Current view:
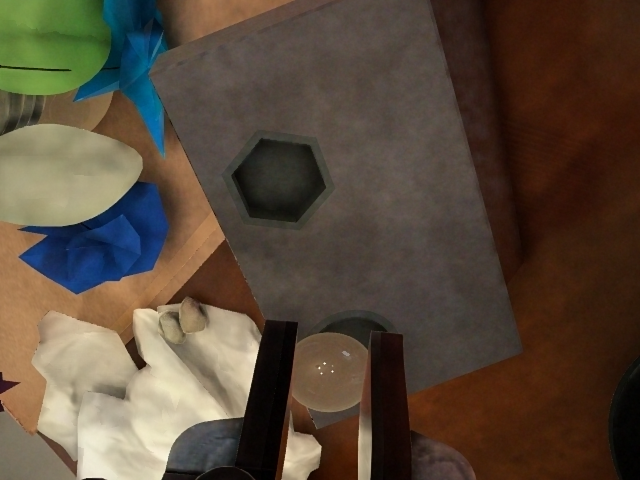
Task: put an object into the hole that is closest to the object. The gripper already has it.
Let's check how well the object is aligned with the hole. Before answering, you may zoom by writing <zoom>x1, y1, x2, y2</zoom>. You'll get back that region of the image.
<zoom>220, 210, 490, 480</zoom>
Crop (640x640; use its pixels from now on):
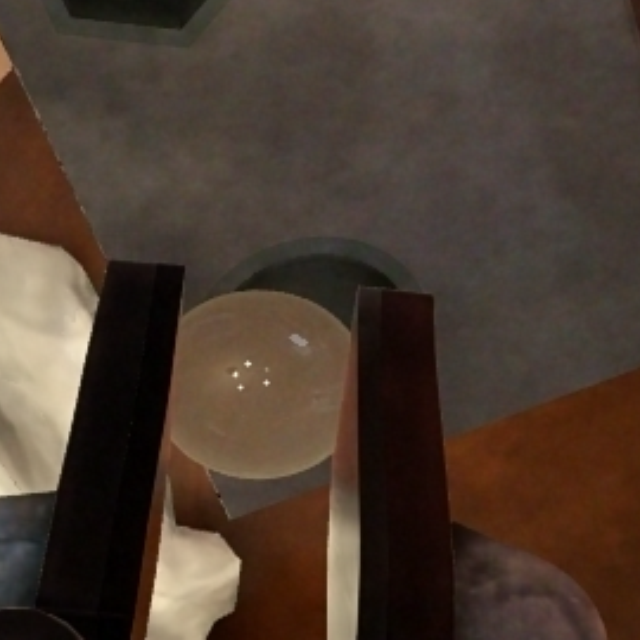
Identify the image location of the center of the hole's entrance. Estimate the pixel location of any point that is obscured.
(309, 340)
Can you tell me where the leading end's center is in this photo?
(260, 355)
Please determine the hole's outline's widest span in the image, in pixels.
204 px
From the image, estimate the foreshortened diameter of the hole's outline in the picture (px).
163 px
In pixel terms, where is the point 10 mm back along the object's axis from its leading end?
(256, 430)
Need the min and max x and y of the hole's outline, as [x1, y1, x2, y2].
[209, 254, 409, 422]
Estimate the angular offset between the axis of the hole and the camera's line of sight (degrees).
36°
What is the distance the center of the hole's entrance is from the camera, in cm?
17.0 cm
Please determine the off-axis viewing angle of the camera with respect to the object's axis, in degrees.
41°
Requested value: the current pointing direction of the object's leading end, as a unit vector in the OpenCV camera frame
[0.05, -0.51, 0.86]
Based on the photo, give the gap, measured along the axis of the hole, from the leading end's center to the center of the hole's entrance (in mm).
16.5 mm
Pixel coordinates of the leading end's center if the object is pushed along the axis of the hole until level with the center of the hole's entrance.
(237, 262)
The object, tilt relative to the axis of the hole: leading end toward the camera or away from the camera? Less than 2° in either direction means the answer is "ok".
Toward
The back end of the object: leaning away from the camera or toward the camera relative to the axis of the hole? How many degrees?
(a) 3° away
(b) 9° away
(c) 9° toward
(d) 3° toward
a
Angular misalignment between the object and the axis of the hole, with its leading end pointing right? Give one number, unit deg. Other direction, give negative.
11
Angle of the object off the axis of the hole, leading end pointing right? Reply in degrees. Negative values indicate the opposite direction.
11
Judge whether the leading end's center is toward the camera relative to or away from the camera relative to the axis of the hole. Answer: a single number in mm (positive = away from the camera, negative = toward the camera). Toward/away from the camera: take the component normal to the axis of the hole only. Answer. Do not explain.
-11.8
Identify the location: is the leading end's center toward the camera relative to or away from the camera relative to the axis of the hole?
Toward
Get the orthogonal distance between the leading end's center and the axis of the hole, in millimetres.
12.9 mm
